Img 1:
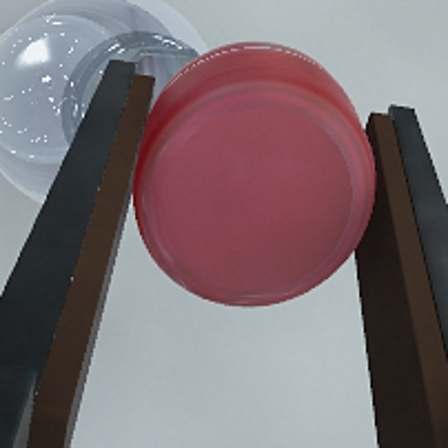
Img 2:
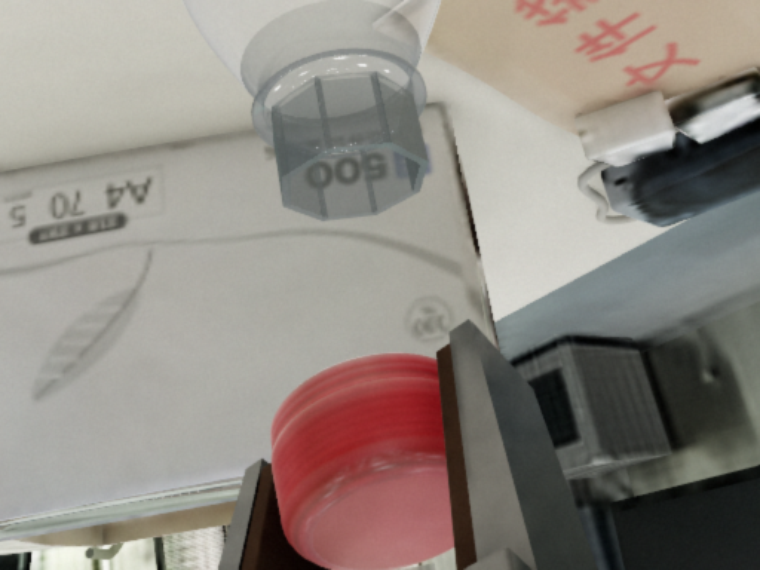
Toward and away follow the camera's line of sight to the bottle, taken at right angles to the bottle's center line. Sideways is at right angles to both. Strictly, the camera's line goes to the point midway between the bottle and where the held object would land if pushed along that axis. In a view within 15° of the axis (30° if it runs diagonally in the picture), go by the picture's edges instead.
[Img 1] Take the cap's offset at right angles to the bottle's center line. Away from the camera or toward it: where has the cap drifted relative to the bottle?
Away from it
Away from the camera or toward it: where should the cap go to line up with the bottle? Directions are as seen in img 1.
Toward it
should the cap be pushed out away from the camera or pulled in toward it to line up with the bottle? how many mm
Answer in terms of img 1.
pulled in toward the camera, 4 mm
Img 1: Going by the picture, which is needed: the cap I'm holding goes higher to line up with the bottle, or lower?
higher
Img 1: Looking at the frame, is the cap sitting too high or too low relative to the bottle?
Too low
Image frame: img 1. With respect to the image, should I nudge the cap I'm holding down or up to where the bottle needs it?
up
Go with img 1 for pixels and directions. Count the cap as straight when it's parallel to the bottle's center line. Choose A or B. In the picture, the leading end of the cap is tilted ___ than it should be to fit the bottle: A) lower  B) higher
B
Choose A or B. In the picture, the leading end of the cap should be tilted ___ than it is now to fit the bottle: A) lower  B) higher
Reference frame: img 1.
A
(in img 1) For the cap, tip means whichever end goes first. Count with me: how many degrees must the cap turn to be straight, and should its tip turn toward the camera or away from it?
13.0 degrees, toward the camera.
